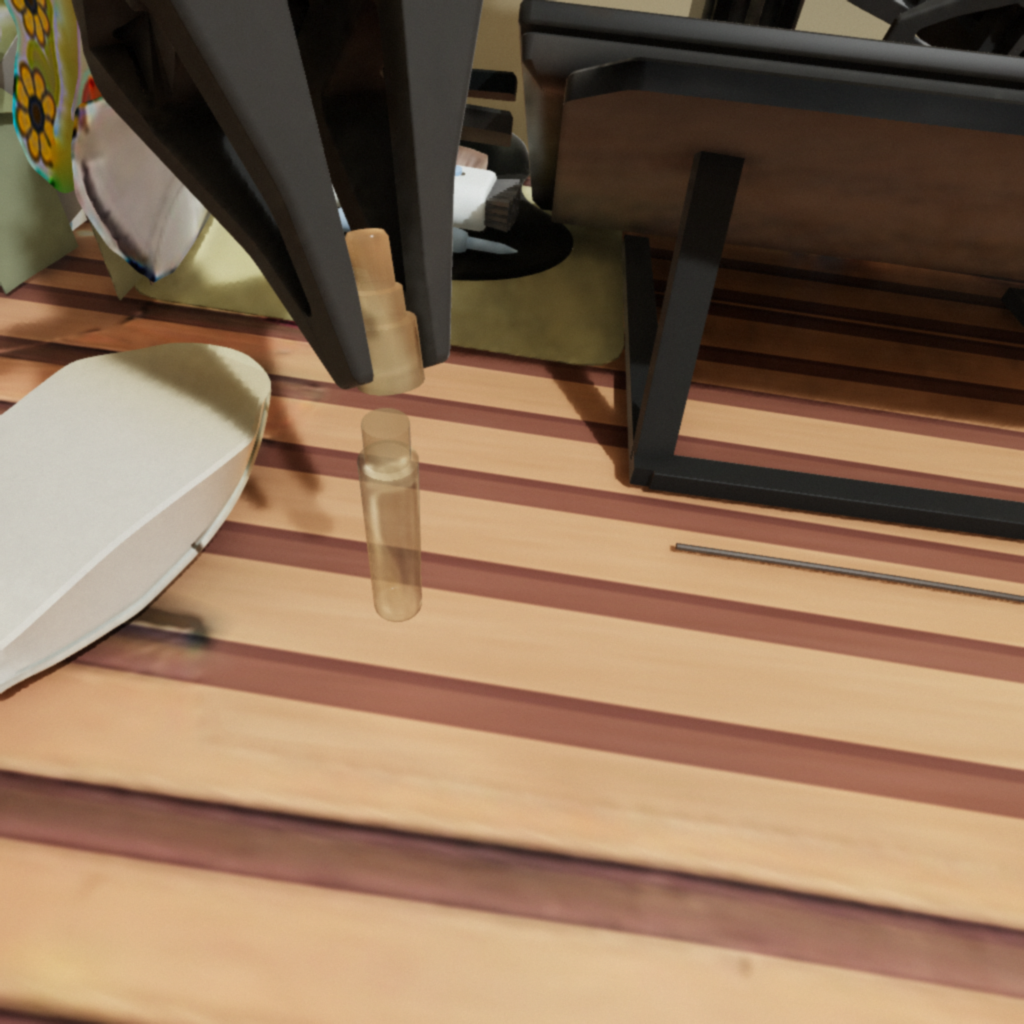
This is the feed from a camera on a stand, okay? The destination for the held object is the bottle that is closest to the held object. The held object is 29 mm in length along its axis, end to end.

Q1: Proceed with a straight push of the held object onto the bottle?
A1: No. Tilt the held object's tail end 6° right and 14° towards the camera, pivoting on its leading end. Shift the held object 2 mm left and 1 mm towards the camera. Then slide it straight on.
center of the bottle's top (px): (385, 422)
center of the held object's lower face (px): (391, 382)
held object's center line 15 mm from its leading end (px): (378, 309)
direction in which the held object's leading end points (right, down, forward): [0.05, 0.83, 0.55]
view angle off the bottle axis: 51°
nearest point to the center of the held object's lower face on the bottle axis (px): (383, 384)
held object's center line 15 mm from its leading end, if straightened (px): (387, 316)
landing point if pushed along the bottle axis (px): (393, 420)
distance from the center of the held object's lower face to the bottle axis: 2 mm
